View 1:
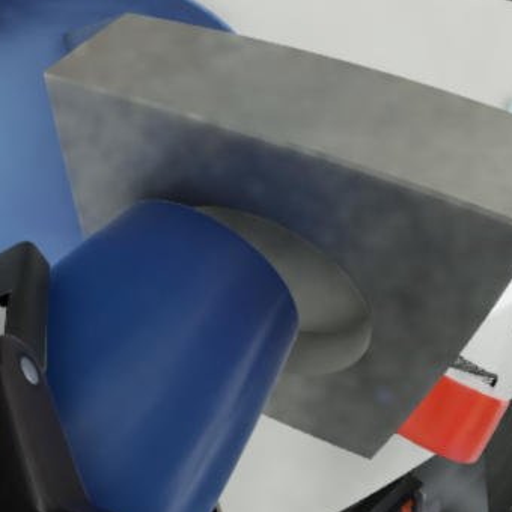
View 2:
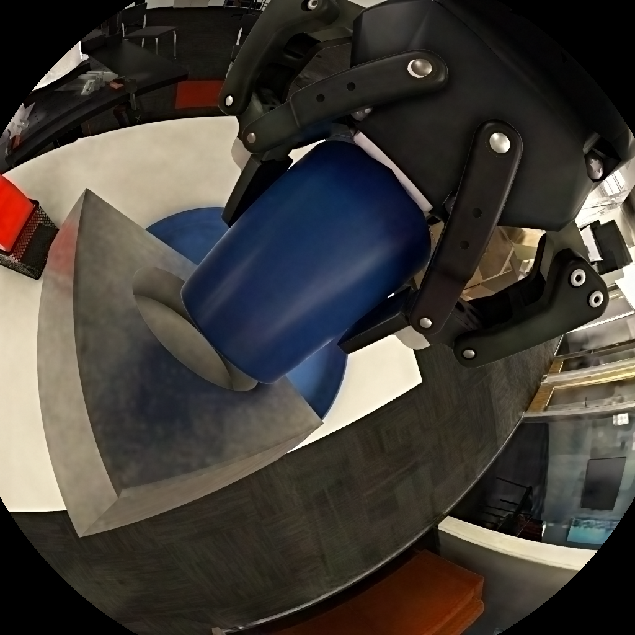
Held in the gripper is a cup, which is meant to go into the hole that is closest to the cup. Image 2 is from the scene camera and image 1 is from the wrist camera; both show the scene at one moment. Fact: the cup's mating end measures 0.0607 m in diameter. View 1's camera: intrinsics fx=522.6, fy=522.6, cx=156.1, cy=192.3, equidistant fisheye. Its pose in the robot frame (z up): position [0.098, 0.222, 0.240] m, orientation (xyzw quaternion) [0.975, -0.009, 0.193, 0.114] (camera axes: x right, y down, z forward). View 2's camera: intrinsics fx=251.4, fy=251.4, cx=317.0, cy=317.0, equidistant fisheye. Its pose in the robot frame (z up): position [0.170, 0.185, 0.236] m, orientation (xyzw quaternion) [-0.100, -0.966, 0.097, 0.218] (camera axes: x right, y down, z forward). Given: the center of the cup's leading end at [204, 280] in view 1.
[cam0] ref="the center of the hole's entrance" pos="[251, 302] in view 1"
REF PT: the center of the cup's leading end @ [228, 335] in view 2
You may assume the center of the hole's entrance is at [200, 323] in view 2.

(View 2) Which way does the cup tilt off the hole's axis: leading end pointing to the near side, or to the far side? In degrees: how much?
4.9° to the near side
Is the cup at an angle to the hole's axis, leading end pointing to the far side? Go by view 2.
No
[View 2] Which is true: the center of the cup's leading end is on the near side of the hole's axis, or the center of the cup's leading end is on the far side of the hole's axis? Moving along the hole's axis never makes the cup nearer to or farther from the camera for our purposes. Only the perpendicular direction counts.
Far side
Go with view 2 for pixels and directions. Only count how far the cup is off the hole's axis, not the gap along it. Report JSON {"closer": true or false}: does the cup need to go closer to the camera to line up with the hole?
{"closer": true}
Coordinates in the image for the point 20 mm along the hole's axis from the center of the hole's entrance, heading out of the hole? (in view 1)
[217, 360]
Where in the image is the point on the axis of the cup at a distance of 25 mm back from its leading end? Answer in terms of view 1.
[149, 351]
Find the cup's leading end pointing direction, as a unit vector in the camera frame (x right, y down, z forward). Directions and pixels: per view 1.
[0.58, -0.62, 0.53]
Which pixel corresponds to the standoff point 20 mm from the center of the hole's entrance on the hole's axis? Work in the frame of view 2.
[233, 288]
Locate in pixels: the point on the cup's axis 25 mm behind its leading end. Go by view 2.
[269, 294]
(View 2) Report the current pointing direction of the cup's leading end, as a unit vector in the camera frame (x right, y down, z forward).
[-0.73, 0.69, -0.07]
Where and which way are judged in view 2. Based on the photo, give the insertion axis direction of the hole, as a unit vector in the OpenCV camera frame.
[-0.73, 0.68, 0.02]
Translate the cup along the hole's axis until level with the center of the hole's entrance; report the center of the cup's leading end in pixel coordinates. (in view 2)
[224, 339]
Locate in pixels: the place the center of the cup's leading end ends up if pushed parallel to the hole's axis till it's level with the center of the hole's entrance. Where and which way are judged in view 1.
[209, 273]
